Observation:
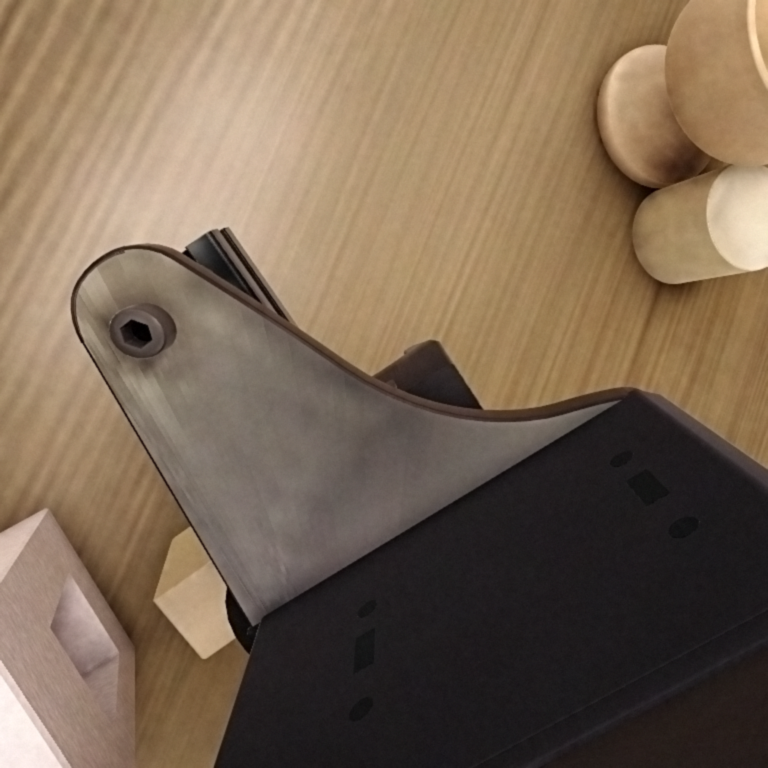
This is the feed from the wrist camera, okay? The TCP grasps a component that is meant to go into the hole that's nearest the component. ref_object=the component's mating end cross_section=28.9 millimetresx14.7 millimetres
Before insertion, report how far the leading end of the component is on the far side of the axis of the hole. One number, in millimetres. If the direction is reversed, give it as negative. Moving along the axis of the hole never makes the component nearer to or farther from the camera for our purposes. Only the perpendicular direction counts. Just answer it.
3
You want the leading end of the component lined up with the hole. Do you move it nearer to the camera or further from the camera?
Nearer
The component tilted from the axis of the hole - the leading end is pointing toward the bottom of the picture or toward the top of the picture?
Down
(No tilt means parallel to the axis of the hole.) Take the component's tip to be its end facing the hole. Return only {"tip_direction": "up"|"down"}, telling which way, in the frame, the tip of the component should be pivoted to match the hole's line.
{"tip_direction": "up"}
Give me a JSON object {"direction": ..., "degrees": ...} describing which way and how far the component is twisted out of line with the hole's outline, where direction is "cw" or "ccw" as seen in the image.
{"direction": "ccw", "degrees": 3}
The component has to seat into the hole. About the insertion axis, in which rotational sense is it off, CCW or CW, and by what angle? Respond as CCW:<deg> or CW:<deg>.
CCW:3
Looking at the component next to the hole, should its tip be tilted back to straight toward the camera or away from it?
Its tip should be tilted back toward the camera.
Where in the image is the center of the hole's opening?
[89, 641]
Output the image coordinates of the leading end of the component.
[185, 595]
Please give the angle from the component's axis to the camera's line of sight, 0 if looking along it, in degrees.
71
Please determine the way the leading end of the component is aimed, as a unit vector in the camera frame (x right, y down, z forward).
[-0.82, 0.57, -0.04]
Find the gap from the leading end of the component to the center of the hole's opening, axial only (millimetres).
18
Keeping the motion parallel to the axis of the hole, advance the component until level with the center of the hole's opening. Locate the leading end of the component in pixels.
[97, 649]
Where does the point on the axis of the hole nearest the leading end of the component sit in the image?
[179, 586]
